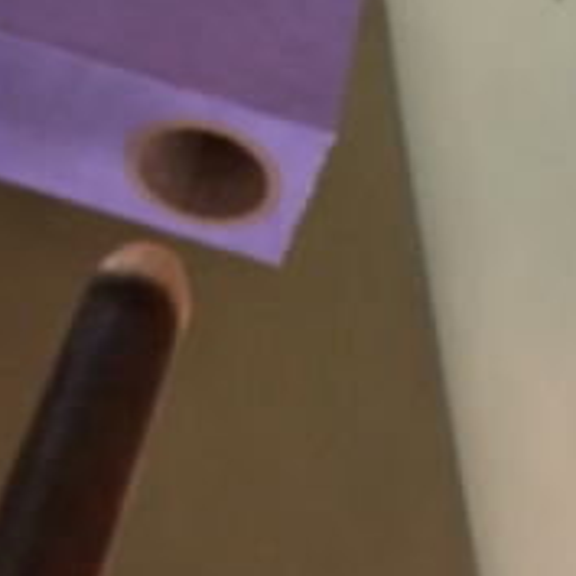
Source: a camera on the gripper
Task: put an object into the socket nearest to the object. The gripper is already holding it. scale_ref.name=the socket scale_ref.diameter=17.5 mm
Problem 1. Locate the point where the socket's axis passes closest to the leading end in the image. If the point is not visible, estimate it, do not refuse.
(164, 295)

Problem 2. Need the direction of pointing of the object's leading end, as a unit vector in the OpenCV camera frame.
[0.27, -0.69, 0.67]

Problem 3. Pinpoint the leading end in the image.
(150, 263)

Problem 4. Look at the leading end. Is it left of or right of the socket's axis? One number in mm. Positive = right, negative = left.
-2.7

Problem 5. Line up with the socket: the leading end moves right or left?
Right

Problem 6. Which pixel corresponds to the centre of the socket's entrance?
(202, 175)

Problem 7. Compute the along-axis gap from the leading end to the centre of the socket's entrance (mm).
18.9

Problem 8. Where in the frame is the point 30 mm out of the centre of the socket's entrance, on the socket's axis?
(138, 378)

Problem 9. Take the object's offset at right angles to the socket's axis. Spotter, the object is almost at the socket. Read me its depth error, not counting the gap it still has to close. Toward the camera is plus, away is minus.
+5.4 mm

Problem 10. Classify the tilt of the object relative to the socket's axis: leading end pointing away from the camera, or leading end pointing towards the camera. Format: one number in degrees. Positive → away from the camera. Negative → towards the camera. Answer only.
0

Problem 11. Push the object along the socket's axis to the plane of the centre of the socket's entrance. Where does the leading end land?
(190, 142)

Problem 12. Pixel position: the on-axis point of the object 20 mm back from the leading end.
(92, 421)

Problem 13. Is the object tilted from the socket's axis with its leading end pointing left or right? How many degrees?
1° right

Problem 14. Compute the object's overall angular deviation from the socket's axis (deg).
1
